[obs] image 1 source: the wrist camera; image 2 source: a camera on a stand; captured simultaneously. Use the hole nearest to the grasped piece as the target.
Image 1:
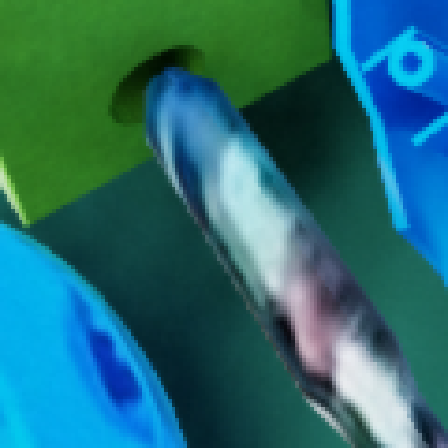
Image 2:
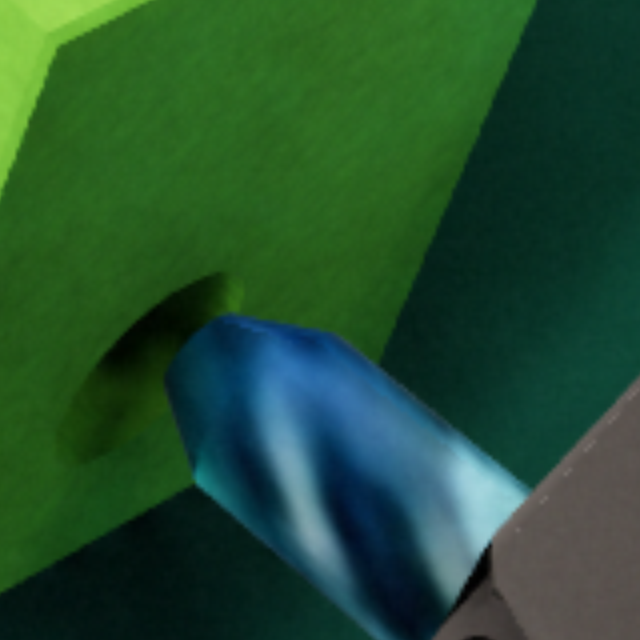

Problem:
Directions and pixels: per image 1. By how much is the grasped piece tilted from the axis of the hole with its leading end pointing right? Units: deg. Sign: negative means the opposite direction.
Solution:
+1.1
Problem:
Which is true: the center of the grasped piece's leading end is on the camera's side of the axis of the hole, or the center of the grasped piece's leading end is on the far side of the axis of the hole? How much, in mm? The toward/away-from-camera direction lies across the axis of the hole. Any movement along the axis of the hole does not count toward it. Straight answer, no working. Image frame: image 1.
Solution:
camera's side, 3.8 mm
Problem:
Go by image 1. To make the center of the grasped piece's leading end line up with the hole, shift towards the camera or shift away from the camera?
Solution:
away
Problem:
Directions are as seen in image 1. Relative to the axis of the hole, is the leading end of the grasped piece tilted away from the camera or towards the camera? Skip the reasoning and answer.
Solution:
away
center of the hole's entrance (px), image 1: (157, 85)
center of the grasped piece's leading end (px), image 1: (163, 83)
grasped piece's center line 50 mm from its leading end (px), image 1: (349, 363)
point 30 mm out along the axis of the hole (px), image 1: (270, 249)
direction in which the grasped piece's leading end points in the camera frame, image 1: [-0.47, -0.68, 0.56]
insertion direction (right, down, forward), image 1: [-0.52, -0.72, 0.47]
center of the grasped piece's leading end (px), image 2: (199, 351)
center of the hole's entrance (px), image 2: (149, 369)
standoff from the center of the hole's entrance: 2.6 mm
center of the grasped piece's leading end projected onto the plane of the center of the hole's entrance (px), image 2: (168, 323)
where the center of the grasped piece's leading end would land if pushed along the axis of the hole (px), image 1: (154, 69)
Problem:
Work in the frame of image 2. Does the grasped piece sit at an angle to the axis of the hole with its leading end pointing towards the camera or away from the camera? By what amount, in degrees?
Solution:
away, 5.6 deg
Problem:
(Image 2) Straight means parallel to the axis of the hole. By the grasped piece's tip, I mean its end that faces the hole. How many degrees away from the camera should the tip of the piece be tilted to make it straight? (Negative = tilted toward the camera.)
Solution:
-5.6°
